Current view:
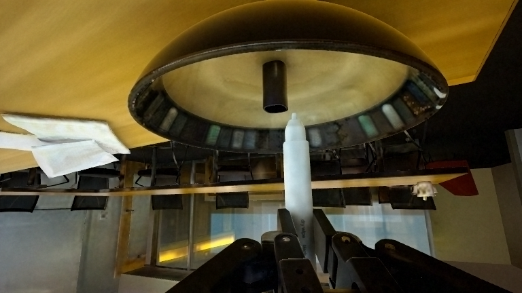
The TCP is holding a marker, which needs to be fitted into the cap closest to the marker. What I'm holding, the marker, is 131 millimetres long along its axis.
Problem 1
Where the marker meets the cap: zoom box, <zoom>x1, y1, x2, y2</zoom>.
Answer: <zoom>250, 70, 360, 180</zoom>
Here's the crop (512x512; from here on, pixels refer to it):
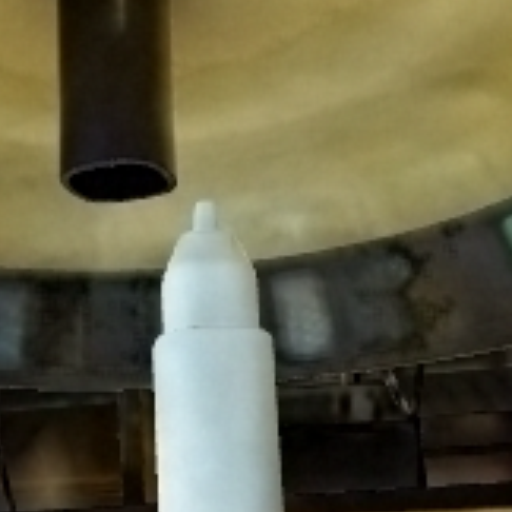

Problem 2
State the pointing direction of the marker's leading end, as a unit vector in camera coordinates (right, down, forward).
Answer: [0.00, -0.94, 0.34]

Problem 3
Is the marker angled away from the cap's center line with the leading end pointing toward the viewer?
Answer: no

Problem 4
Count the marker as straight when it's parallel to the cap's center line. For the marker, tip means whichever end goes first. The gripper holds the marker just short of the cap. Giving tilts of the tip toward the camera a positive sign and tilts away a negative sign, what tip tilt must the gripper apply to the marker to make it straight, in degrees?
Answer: +7°

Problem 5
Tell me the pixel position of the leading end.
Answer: (204, 201)

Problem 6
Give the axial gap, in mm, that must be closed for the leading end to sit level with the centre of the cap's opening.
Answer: 2 mm

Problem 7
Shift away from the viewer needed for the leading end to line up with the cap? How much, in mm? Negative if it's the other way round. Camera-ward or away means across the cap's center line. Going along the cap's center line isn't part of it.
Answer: -4

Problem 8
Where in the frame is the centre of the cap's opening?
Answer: (118, 182)
